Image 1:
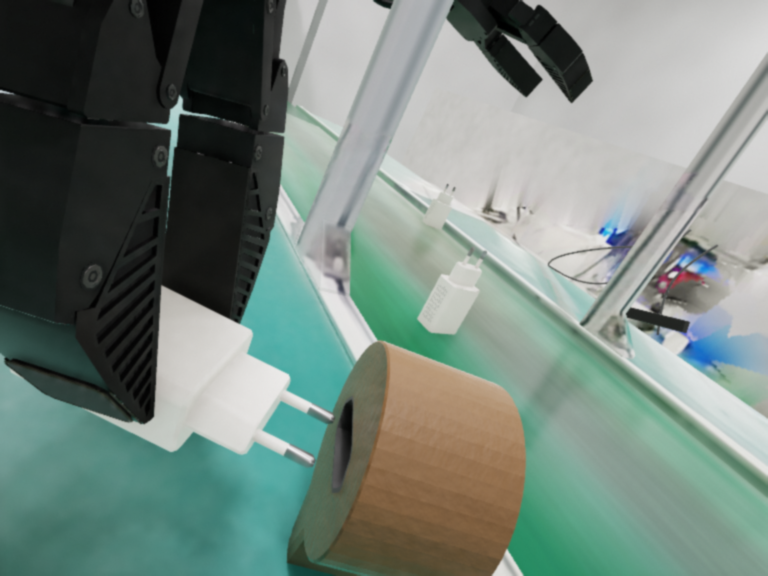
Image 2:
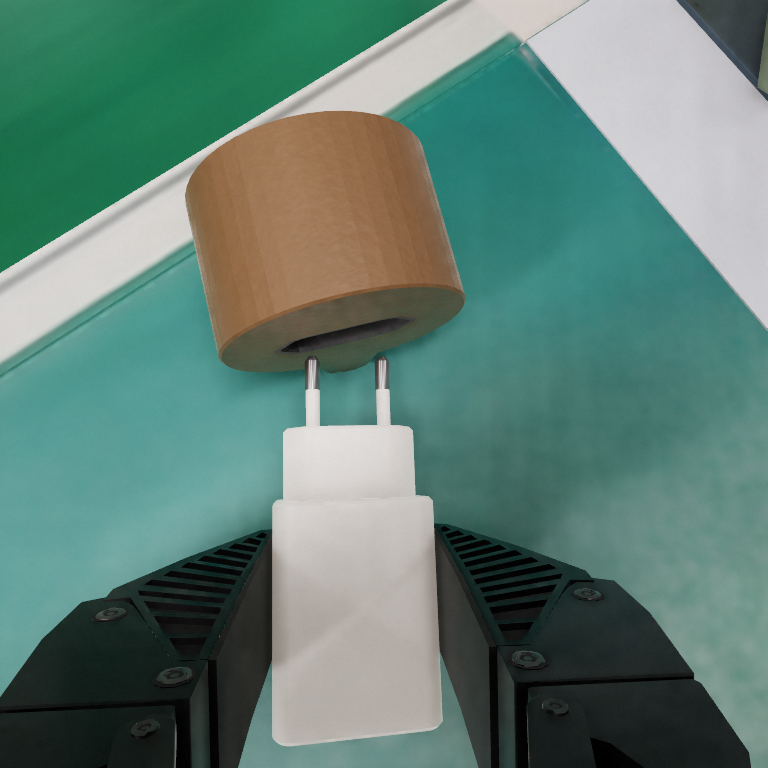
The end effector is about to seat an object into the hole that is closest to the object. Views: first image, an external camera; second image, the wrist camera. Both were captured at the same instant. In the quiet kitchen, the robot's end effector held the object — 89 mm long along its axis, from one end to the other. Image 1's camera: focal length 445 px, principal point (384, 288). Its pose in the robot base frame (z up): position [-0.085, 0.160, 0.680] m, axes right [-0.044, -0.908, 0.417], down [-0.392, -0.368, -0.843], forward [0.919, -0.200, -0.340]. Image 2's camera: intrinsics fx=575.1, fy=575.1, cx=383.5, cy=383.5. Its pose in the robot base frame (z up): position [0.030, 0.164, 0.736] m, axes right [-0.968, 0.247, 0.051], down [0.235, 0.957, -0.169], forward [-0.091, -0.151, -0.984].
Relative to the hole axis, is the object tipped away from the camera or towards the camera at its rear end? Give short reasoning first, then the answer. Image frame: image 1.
If it were straight, the object would be seen about 79° from end-on
It's seen about 88° from end-on
Its rear end leans 88 - 79 = 9° away from the camera, so its leading end points towards the camera
Answer: Away
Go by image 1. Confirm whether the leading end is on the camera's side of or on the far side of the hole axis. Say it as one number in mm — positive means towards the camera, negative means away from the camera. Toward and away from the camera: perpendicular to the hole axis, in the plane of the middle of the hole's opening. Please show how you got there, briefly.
Image 1: leading end at (324, 440), hole at (343, 440)
Image 2: leading end at (347, 356), hole at (345, 335)
Let g be the gap along the axis, d the offset away from image 1's camera, and s the offset downward in image 1
s ≈ 1.8 mm
In image 1 it looks 5.4 mm out along the axis: 0.97 g + 0.23 d = 5.4
In image 2 it looks -0.9 mm across the axis (right is positive): -0.79 d + 0.61 s = -0.9
Solving: g = 5.0 mm, d = 2.5 mm
Answer: -2.5
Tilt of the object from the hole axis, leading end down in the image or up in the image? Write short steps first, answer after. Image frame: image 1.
Leading end at (324, 440)
50 mm back along its center line: (179, 368)
If it were straight, that would be at (161, 388)
The difference has a component of 24.9 px up in the image
At about 3.57 px/mm, that's 24.9 / 3.57 = 7.0 mm
Its rear end leans asin(7.0 / 50) = 8° that way, so its leading end points down in the image
Answer: Down
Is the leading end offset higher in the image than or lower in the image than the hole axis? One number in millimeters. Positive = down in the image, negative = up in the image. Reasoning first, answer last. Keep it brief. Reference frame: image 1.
Leading end at (324, 440), hole at (343, 440)
Gap along the axis ≈ 4.9 mm
Pushed straight in, it lands at (339, 445)
Its miss has a component of 6.1 px down in the image
Scale that way ≈ 3.44 px/mm
Offset = 6.1 / 3.44 = 1.8 mm
Answer: 1.8
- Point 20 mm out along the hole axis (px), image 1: (281, 420)
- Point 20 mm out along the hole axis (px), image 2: (363, 409)
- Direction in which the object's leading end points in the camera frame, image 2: [-0.03, -0.99, 0.17]
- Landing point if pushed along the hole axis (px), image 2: (343, 339)
